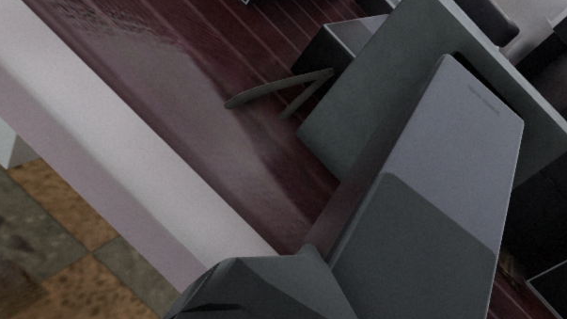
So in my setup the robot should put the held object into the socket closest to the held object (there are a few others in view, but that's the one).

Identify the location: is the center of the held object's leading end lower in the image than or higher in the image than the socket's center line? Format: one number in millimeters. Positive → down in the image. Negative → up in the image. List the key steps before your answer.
Leading end at (454, 112), socket at (457, 115)
Gap along the axis ≈ 14.8 mm
Pushed straight in, it lands at (460, 105)
Its miss has a component of 10.9 px up in the image
Scale that way ≈ 1.75 px/mm
Offset = 10.9 / 1.75 = 6.2 mm
=> -6.2
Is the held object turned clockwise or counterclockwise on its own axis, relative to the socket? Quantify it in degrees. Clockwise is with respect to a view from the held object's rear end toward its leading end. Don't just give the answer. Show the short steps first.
Across its leading end, its midline runs from (417, 80) to (489, 143)
Matched to the socket, that would run from (416, 81) to (490, 142)
So it's rolled about 1° clockwise
=> clockwise, 1 deg
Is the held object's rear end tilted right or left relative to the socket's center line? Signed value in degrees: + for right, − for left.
-2
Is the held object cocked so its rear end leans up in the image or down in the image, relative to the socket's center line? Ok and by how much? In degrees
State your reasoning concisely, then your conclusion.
Leading end at (454, 112)
50 mm back along its center line: (422, 186)
If it were straight, that would be at (424, 148)
The difference has a component of 41.8 px down in the image
At about 2.29 px/mm, that's 41.8 / 2.29 = 18.3 mm
Its rear end leans asin(18.3 / 50) = 21° that way, so its leading end points up in the image
=> down, 21 deg
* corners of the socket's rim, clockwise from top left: (456, 48), (526, 121), (457, 175), (395, 111)
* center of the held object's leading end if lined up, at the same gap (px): (450, 123)
